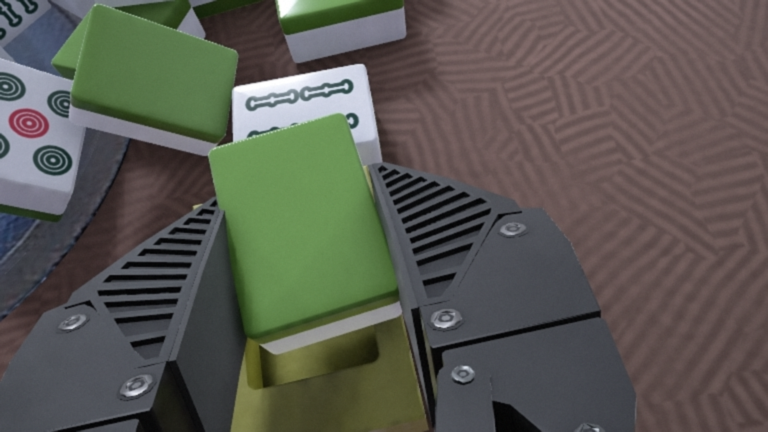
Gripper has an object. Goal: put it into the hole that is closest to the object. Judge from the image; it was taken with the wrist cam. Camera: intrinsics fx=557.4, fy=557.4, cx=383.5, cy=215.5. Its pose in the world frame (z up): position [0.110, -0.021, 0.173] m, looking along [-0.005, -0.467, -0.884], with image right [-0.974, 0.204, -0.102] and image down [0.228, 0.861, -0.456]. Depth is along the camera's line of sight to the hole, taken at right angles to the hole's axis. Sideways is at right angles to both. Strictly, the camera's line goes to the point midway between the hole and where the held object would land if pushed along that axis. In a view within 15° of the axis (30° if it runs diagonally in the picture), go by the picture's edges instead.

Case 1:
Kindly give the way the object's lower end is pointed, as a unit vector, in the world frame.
[0.04, -0.09, -1.00]

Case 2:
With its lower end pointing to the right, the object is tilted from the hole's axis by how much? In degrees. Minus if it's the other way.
0

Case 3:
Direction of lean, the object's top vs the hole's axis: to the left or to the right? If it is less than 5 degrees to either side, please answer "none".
none

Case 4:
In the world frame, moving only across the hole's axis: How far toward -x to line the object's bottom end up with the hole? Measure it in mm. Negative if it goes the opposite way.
-7.6

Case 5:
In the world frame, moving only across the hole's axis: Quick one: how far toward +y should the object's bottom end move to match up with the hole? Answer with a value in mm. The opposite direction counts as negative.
5.2

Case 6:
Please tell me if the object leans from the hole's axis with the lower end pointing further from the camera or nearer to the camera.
further

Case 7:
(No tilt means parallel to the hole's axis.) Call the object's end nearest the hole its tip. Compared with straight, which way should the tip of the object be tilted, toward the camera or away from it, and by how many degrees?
Toward the camera, 6°

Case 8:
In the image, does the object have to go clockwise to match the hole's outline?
Yes.

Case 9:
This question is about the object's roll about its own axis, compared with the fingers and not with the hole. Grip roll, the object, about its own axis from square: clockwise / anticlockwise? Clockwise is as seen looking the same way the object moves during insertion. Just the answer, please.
anticlockwise

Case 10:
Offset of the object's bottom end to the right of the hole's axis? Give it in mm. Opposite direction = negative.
8.9

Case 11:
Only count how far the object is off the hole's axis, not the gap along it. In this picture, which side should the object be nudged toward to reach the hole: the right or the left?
It should be nudged toward the left.

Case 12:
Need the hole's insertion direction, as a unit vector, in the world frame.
[0.00, 0.00, -1.00]

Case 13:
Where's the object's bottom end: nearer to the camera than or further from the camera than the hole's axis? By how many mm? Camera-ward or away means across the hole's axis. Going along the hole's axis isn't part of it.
further, 2.3 mm

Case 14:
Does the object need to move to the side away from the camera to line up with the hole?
No

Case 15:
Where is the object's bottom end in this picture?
(315, 250)

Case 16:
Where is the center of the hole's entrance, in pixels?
(301, 289)

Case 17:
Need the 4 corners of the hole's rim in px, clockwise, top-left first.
(233, 228), (348, 201), (380, 360), (248, 391)

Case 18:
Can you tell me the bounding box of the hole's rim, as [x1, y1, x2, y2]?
[233, 201, 380, 391]

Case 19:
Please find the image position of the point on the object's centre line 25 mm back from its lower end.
(298, 214)

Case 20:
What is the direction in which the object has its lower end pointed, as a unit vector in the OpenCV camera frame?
[0.04, 0.39, 0.92]

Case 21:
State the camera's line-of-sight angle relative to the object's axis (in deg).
21 degrees

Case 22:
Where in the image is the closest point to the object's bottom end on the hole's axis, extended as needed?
(290, 273)

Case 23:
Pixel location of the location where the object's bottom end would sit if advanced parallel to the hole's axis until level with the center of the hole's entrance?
(324, 267)
